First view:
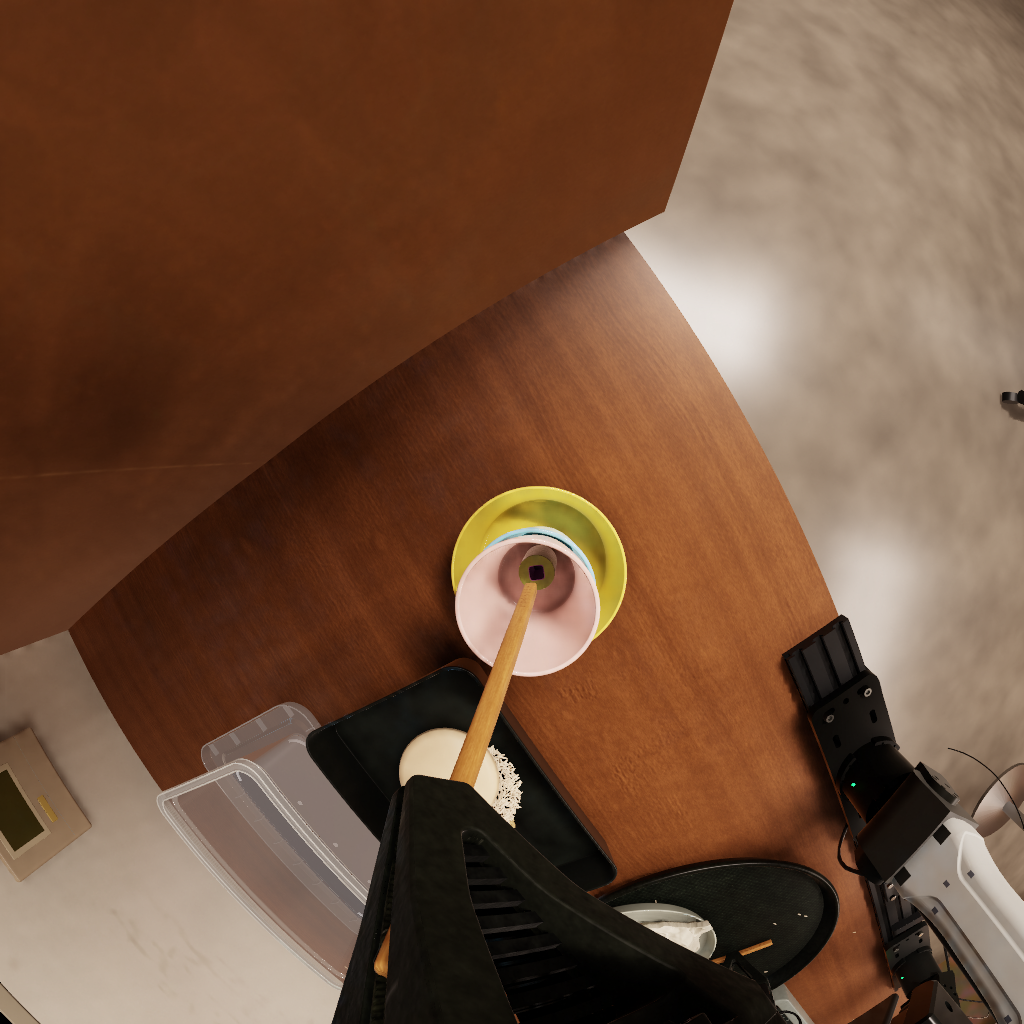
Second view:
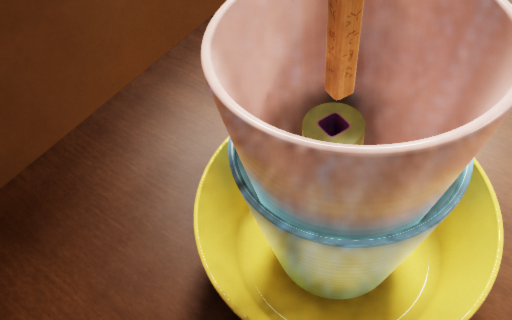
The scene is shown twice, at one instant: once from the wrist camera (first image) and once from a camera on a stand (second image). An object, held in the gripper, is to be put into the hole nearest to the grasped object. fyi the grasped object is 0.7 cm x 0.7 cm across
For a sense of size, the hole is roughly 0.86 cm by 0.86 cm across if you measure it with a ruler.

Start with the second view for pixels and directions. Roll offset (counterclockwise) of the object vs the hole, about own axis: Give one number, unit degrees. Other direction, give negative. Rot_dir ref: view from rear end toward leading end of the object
-5
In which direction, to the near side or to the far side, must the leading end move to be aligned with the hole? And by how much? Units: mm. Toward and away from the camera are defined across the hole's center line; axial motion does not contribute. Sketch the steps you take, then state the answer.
The second view: leading end at (338, 91), hole at (333, 124)
The first view: leading end at (530, 588), hole at (536, 572)
Let g be the gap along the axis, d the offset away from the second view's camera, and s the offset to the right in the second view
s ≈ 1.0 mm
In the second view it looks 10.0 mm out along the axis: 0.67 g + 0.75 d = 10.0
In the first view it looks 9.5 mm out along the axis: 0.24 g - 0.94 d + 0.24 s = 9.5
Solving: g = 20.2 mm, d = -4.7 mm
So: 4.7 mm to the far side
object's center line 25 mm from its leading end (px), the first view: (526, 600)
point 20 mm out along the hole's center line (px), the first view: (533, 580)
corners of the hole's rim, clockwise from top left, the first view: (528, 566), (542, 565), (544, 578), (530, 580)
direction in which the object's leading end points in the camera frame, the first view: [0.12, -0.11, 0.99]
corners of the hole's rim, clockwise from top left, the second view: (316, 122), (335, 111), (351, 126), (331, 137)
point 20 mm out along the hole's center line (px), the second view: (336, 81)
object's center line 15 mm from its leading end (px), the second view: (341, 50)
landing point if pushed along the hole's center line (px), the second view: (335, 134)
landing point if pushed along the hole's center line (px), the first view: (533, 579)
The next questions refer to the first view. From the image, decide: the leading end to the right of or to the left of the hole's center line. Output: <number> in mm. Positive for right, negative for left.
-1.6
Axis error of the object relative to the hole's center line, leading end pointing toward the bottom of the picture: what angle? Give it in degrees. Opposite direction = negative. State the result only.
0
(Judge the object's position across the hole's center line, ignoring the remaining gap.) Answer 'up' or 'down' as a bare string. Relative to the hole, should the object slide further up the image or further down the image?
up
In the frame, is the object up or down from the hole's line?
It's down from the line in the frame.
